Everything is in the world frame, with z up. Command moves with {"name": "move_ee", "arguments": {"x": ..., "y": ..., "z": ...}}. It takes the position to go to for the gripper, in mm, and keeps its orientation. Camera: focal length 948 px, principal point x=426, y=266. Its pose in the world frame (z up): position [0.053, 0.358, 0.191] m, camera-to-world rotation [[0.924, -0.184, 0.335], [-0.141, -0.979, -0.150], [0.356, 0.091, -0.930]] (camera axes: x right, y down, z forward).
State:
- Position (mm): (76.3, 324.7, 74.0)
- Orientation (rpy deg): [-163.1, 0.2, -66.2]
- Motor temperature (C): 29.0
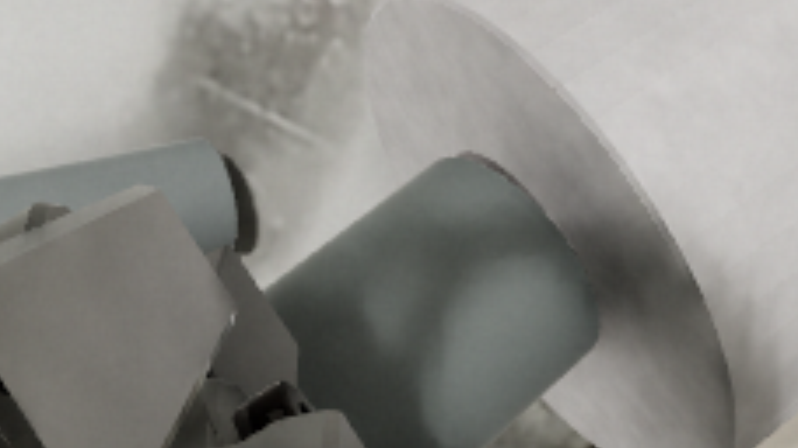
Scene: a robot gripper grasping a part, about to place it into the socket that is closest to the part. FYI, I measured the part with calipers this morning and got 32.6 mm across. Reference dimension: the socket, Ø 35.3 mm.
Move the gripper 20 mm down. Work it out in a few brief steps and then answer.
Now at (76.3, 324.7, 74.0)
Move by (0.0, 0.0, -20.0)
x: 76.3 + 0.0 = 76.3
y: 324.7 + 0.0 = 324.7
z: 74.0 - 20.0 = 54.0
Answer: {"name": "move_ee", "arguments": {"x": 76.3, "y": 324.7, "z": 54.0}}
